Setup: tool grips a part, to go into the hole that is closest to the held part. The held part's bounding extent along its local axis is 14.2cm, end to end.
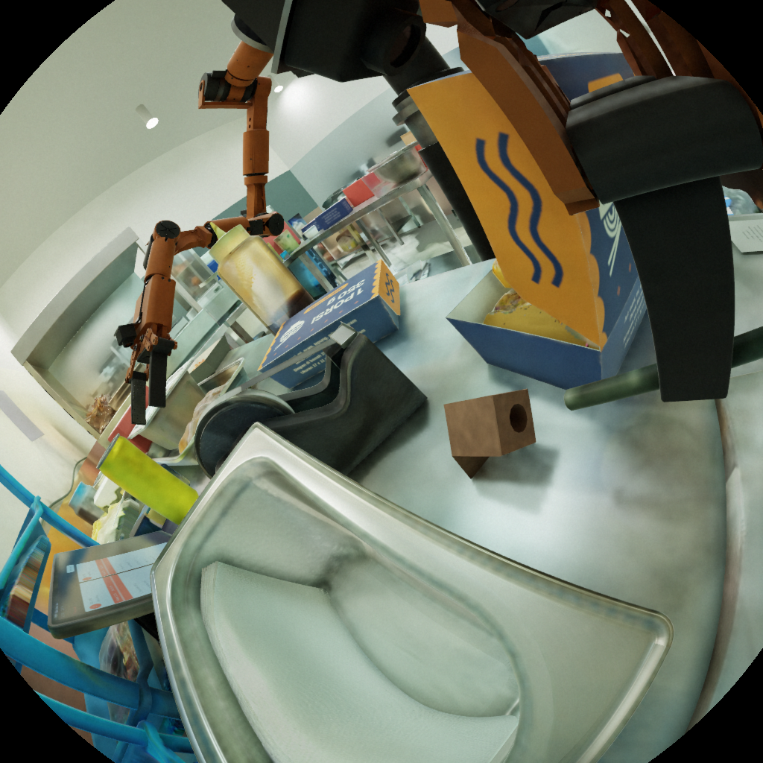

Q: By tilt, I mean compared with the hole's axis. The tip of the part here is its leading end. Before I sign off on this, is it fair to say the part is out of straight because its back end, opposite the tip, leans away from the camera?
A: No

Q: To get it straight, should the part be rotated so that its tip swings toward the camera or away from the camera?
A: Toward the camera

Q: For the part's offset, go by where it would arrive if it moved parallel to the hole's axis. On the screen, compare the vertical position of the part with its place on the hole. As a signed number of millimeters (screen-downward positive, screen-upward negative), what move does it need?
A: +4 mm

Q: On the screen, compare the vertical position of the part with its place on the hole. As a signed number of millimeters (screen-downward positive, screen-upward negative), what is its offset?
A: -4 mm

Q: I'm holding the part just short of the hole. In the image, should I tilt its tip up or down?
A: Up

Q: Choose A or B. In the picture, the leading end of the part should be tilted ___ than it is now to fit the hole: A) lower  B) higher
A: B

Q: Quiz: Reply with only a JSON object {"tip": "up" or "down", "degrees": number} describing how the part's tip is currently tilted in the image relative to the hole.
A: {"tip": "down", "degrees": 3}

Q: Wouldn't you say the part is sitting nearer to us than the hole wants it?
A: Yes

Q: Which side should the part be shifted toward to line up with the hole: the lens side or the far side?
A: the far side

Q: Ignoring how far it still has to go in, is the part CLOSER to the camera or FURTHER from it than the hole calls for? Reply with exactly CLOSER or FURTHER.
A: CLOSER
